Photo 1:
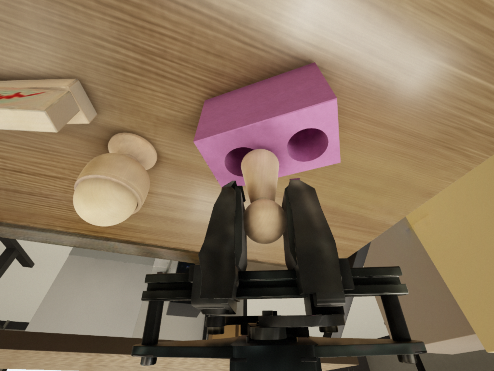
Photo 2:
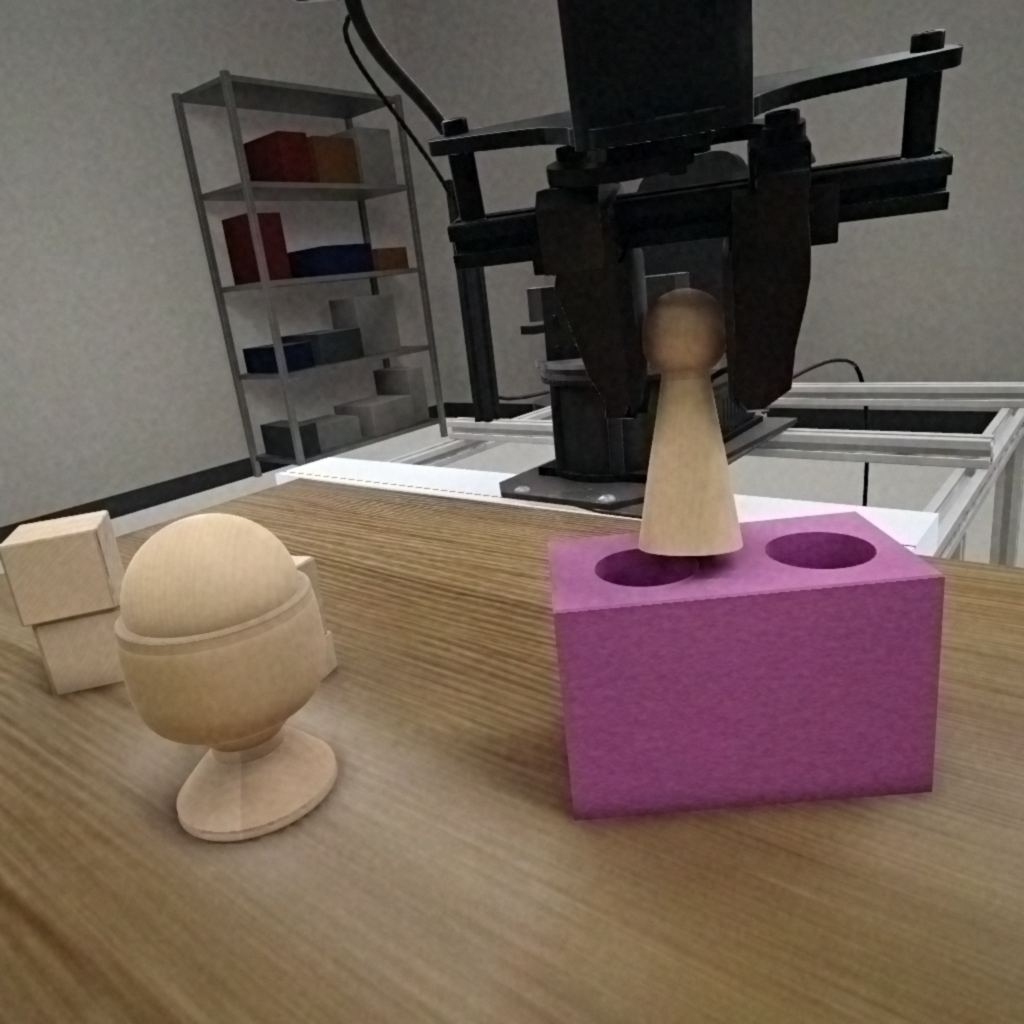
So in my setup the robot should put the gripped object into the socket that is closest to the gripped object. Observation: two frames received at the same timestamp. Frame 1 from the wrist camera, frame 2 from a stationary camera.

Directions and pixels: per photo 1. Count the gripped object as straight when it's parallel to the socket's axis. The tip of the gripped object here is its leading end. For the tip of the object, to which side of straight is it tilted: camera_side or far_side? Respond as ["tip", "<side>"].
["tip", "far_side"]

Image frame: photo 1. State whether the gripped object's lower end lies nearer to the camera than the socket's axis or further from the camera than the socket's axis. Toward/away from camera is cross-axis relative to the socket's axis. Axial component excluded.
nearer

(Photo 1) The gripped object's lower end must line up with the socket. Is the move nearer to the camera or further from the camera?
further

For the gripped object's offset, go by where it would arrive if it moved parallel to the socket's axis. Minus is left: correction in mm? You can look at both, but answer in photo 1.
-10.6 mm
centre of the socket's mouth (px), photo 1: (243, 162)
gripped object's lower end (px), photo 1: (259, 166)
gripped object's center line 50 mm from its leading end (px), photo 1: (264, 221)
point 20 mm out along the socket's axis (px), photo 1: (243, 184)
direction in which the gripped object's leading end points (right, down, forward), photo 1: [0.01, -0.58, 0.82]
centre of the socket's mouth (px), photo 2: (646, 566)
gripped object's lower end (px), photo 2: (689, 547)
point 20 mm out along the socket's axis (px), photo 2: (641, 487)
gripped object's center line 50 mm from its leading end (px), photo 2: (684, 334)
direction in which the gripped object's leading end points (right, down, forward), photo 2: [0.05, 0.99, 0.12]
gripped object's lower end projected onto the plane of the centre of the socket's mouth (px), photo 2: (690, 565)
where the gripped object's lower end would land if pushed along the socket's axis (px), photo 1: (259, 161)
